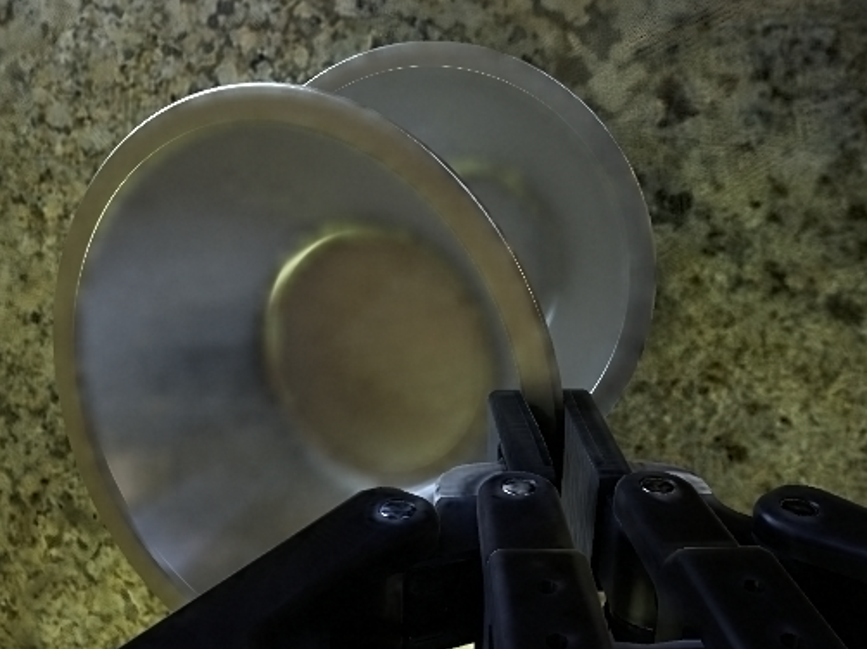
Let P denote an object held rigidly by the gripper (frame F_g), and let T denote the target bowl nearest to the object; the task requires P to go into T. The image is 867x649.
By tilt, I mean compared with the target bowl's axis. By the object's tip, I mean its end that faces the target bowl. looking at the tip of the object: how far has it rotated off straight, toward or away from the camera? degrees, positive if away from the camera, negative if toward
-13°

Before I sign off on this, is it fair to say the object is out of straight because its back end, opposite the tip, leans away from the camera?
Yes

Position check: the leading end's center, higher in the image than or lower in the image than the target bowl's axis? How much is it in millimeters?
17.6 mm lower

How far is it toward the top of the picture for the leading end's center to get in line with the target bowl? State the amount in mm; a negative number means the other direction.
17.6

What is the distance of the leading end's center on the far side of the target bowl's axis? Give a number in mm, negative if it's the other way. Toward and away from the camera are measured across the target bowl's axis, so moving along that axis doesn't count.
9.2
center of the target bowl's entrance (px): [418, 276]
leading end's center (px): [375, 356]
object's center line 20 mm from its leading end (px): [334, 374]
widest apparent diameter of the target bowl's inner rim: 411 px
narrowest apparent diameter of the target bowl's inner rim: 391 px
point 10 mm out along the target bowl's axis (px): [409, 278]
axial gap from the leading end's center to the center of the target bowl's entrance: 34.3 mm
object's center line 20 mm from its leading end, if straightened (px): [348, 369]
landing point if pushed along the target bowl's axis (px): [411, 339]
